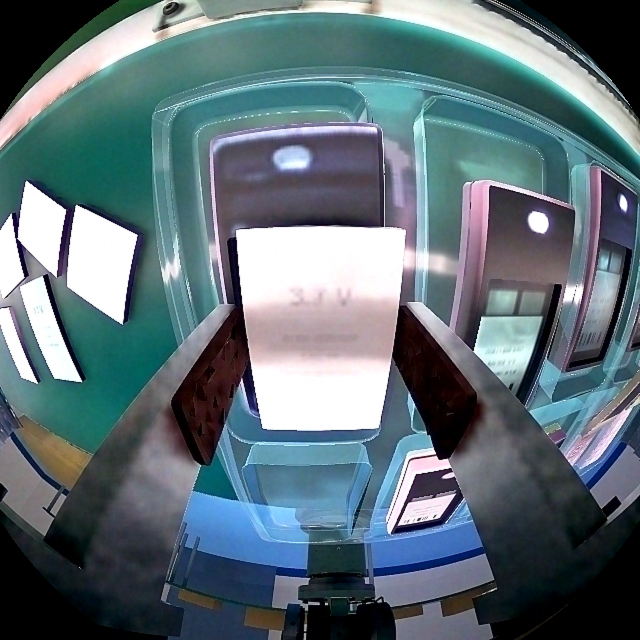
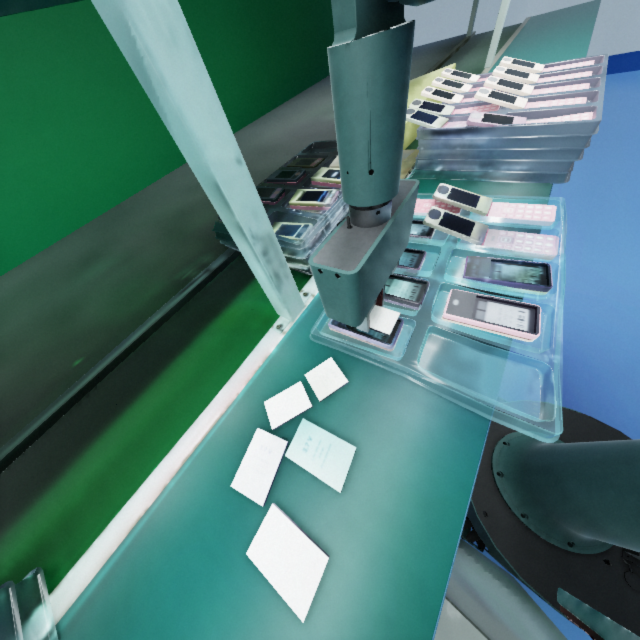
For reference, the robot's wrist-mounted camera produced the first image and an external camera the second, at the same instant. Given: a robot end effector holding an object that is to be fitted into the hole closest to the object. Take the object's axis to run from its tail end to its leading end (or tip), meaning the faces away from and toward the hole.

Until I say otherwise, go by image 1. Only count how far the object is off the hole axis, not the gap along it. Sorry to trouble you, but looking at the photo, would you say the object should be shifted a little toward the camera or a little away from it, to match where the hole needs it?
away
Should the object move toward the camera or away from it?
away
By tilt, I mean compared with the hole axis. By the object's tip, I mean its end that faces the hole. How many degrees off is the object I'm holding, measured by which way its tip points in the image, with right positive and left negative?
-2.1°
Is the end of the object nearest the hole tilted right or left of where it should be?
left
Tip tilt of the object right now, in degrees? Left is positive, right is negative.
+2.1°
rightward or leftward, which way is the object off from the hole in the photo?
rightward
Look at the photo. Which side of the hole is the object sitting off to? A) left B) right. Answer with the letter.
B
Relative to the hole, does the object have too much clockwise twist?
Yes.
